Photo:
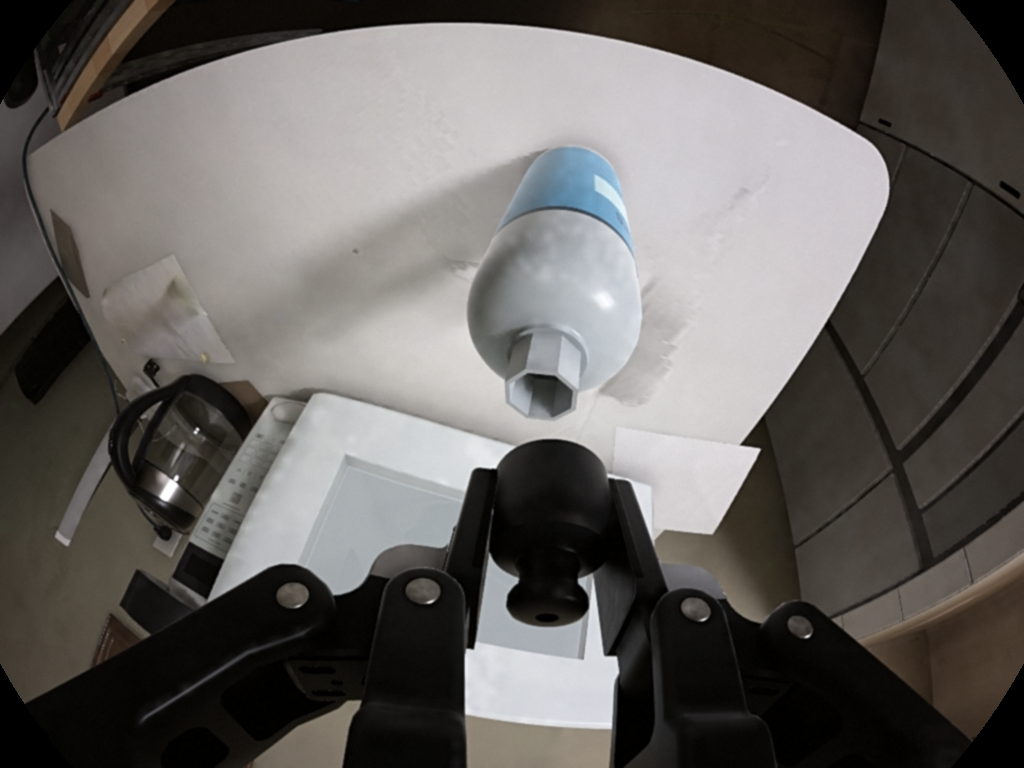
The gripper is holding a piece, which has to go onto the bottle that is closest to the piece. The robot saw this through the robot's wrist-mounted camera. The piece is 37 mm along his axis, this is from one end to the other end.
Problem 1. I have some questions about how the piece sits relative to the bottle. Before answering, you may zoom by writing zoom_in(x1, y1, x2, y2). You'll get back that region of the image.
zoom_in(350, 290, 790, 730)
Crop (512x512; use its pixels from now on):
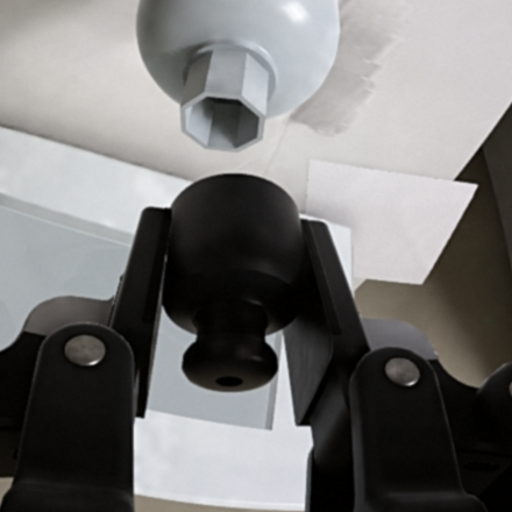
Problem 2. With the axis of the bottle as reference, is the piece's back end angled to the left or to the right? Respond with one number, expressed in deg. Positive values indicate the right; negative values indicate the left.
4
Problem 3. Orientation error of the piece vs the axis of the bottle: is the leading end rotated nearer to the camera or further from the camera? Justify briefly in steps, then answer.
If it were straight, the piece would be seen about 59° from end-on
It's seen about 47° from end-on
Its back end leans 59 - 47 = 12° nearer to the camera, so its leading end points further from the camera
Answer: further
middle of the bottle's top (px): [222, 124]
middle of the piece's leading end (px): [233, 219]
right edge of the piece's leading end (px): [297, 224]
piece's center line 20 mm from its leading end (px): [232, 298]
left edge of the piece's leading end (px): [168, 213]
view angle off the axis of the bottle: 48 deg
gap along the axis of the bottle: 27.2 mm
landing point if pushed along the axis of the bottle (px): [245, 124]
